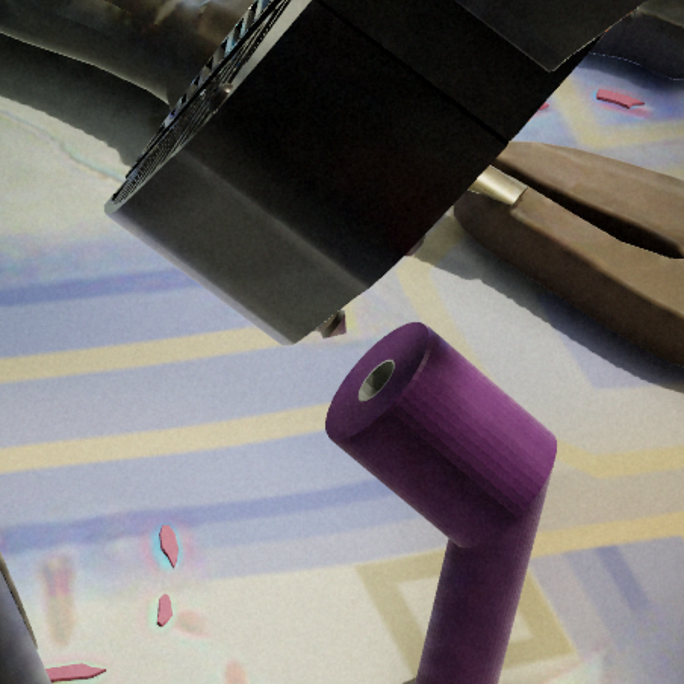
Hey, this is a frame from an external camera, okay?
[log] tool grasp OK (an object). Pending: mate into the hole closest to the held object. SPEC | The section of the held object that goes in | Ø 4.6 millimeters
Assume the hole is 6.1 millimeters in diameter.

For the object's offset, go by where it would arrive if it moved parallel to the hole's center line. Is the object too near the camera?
Yes
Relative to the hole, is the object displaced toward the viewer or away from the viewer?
Toward the viewer
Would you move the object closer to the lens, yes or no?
No
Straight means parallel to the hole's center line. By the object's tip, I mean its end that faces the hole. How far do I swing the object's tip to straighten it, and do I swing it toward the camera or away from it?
7.2°, away from the camera
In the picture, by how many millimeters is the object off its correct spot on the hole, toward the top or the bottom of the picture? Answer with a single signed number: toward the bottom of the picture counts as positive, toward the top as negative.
-2 mm
